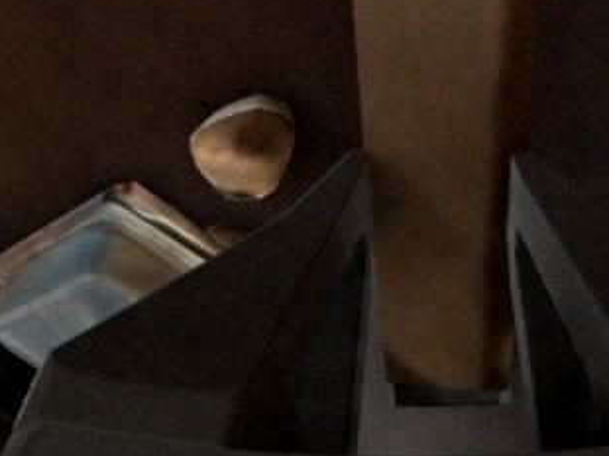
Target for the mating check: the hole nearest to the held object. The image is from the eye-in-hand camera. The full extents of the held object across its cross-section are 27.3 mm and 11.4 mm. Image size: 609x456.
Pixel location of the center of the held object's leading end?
x=449, y=367

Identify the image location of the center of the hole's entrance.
x=450, y=383

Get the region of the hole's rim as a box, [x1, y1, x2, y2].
[390, 358, 511, 407]

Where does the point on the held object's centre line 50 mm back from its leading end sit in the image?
x=448, y=201

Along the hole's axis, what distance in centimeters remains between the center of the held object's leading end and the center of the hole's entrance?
0.90 cm

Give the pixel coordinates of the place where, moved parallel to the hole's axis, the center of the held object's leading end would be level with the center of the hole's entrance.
x=448, y=385

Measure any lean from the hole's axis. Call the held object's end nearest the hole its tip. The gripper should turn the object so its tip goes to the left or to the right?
So the tip goes to the left.

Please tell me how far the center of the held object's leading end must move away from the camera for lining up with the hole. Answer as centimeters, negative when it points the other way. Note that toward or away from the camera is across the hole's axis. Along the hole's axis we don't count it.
0.05

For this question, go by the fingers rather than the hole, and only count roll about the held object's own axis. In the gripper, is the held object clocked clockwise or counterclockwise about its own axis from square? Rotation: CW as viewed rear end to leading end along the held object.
clockwise

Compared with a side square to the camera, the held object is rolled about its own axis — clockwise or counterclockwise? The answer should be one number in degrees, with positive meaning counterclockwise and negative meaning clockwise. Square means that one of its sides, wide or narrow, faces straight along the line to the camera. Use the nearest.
-6

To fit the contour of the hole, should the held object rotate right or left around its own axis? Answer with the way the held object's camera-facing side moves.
right

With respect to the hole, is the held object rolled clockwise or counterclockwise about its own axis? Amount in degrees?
clockwise, 8°

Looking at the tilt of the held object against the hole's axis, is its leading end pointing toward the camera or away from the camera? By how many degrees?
toward, 10°
